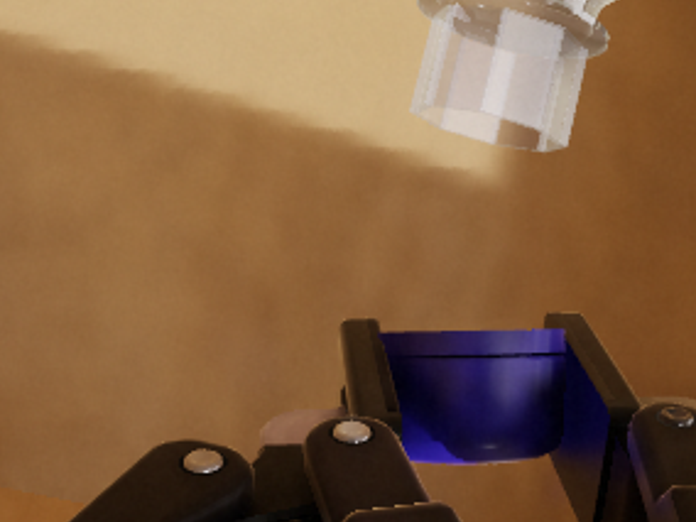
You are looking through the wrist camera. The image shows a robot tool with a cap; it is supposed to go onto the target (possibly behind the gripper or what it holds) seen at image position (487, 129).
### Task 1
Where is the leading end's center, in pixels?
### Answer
(469, 331)

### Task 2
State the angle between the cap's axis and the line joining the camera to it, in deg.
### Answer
89.8

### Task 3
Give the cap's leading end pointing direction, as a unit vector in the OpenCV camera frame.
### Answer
[-0.01, -1.00, 0.09]

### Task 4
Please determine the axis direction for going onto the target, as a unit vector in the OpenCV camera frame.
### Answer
[0.25, -0.97, 0.04]

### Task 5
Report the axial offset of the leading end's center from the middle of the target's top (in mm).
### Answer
31.5

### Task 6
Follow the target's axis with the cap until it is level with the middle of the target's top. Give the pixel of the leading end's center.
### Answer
(515, 142)

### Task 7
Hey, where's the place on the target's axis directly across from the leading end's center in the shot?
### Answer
(438, 323)

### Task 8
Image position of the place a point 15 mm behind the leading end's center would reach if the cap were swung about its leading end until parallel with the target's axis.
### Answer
(445, 421)

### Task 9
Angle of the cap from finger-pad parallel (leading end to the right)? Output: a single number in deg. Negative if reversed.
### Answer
-0.1

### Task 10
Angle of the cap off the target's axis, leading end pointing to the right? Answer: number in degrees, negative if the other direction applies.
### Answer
-15.2
